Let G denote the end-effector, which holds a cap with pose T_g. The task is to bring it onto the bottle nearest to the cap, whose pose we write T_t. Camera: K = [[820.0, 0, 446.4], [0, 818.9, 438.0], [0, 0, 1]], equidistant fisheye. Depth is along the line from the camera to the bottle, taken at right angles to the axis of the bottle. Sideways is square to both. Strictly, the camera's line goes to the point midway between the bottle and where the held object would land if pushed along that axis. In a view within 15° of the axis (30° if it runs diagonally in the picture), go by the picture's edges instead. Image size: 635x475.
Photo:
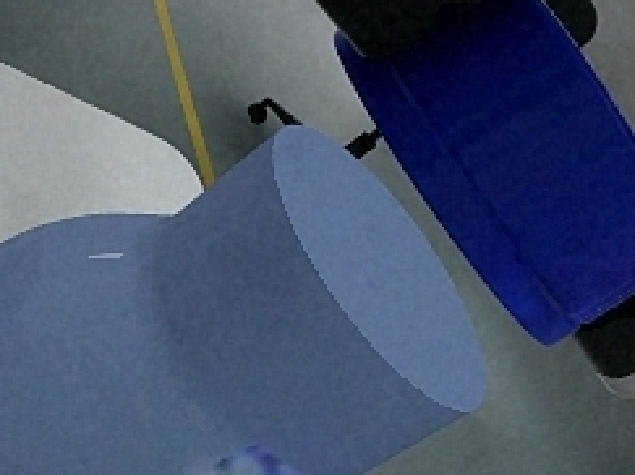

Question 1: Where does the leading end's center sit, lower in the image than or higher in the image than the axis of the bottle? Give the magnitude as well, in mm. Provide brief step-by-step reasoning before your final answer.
Leading end at [447, 186], bottle at [389, 261]
Gap along the axis ≈ 8.1 mm
Pushed straight on, it lands at [387, 227]
Its miss has a component of 28.7 px up in the image
Scale that way ≈ 9.39 px/mm
Offset = 28.7 / 9.39 = 3.1 mm
Final answer: Higher, 3.1 mm
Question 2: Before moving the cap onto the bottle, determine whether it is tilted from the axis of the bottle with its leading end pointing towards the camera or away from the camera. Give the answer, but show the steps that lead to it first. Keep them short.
If it were straight, the cap would be seen about 77° from end-on
It's seen about 83° from end-on
Its back end leans 83 - 77 = 6° away from the camera, so its leading end points towards the camera
Final answer: Towards
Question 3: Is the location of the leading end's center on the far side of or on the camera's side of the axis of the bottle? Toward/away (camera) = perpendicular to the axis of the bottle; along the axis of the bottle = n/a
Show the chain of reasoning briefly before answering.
Leading end at [447, 186], bottle at [389, 261]
Gap along the axis ≈ 8.1 mm
Pushed straight on, it lands at [387, 227]
Its miss has a component of 17.8 px away from the camera
Scale that way ≈ 2.99 px/mm
Offset = 17.8 / 2.99 = 6.0 mm
Final answer: Far side
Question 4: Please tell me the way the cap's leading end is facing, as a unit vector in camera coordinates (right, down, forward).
[-0.82, 0.50, 0.28]
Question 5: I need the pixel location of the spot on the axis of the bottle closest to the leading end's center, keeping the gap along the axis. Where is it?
[453, 217]
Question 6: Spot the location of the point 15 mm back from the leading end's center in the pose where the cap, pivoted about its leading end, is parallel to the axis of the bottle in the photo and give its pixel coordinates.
[565, 108]
